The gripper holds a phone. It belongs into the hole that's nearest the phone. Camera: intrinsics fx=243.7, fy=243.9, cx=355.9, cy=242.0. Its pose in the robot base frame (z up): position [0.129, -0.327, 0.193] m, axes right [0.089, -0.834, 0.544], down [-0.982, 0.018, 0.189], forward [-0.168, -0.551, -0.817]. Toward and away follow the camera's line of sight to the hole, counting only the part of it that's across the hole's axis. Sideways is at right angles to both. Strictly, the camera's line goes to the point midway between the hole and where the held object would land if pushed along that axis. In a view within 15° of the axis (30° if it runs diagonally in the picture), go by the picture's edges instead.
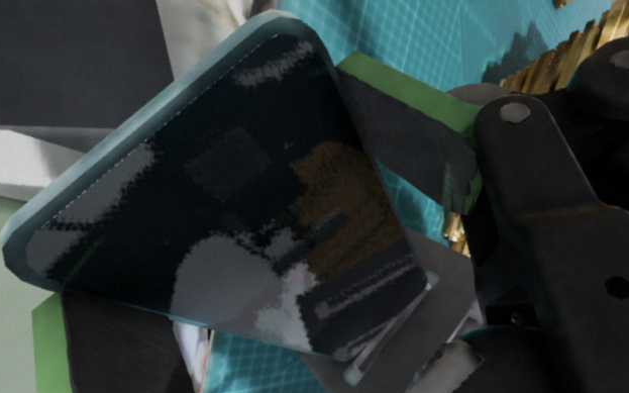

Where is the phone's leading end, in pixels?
(386, 319)
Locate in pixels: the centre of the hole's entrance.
(394, 323)
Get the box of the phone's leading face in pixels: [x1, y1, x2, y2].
[347, 282, 425, 358]
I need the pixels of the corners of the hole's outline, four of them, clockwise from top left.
(422, 278), (432, 285), (361, 375), (351, 364)
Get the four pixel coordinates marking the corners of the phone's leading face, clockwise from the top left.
(347, 347), (416, 282), (425, 290), (354, 358)
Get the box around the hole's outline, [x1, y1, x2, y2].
[351, 278, 432, 375]
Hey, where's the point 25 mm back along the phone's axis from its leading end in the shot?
(375, 309)
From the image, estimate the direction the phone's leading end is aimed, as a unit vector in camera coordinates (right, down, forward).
[0.39, 0.49, 0.78]
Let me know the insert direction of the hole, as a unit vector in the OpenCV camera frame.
[0.29, 0.60, 0.75]
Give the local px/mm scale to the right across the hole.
1.3
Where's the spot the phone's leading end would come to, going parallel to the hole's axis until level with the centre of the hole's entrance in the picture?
(388, 322)
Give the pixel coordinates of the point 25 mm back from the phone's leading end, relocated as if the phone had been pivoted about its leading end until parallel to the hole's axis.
(379, 305)
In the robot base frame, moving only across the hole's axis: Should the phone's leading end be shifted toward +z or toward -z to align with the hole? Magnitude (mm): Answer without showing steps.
+z, 3.7 mm
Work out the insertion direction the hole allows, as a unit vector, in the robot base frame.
[-0.69, -0.64, -0.34]
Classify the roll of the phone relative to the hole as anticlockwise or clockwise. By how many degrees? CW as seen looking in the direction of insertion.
clockwise, 11°
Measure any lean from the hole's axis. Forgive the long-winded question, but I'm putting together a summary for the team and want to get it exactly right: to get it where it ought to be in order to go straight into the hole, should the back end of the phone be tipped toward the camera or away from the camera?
Away
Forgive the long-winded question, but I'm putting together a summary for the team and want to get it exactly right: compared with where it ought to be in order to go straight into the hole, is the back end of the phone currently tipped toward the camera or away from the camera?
Toward
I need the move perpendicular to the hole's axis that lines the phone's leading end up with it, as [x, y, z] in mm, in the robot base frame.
[0.7, -2.8, 3.7]
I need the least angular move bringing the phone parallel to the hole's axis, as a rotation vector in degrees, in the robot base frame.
[2, 2, -9]
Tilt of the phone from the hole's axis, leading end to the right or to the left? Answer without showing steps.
right
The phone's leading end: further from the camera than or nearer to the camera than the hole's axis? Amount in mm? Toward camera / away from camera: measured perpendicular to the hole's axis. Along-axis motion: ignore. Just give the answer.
further, 2.6 mm
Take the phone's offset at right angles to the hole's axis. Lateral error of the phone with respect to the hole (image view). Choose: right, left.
Left
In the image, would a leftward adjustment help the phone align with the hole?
No
